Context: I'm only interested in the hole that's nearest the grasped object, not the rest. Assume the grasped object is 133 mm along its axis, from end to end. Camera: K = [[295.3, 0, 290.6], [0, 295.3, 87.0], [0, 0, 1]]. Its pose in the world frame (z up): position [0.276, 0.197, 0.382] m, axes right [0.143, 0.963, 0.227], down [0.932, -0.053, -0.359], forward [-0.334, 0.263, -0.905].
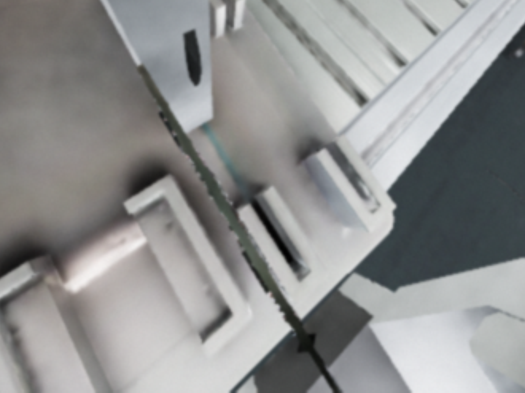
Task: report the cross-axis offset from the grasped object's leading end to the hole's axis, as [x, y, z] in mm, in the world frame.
[-5.5, 10.7, 1.4]

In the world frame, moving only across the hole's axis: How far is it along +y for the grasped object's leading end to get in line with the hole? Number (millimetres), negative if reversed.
11

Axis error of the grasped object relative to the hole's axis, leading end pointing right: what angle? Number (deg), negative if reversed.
0

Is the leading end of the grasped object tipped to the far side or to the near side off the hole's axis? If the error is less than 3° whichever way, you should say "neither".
neither

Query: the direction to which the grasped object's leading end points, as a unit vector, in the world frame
[-0.89, -0.46, 0.00]

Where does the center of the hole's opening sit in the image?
[194, 63]

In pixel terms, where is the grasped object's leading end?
[153, 91]

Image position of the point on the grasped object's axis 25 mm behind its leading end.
[204, 177]

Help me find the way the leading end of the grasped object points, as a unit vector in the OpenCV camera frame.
[-0.57, -0.81, 0.17]

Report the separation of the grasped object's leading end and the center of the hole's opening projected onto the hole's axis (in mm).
2

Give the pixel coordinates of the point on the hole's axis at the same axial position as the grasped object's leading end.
[196, 67]

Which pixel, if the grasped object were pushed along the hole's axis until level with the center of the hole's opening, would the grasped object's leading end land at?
[150, 86]
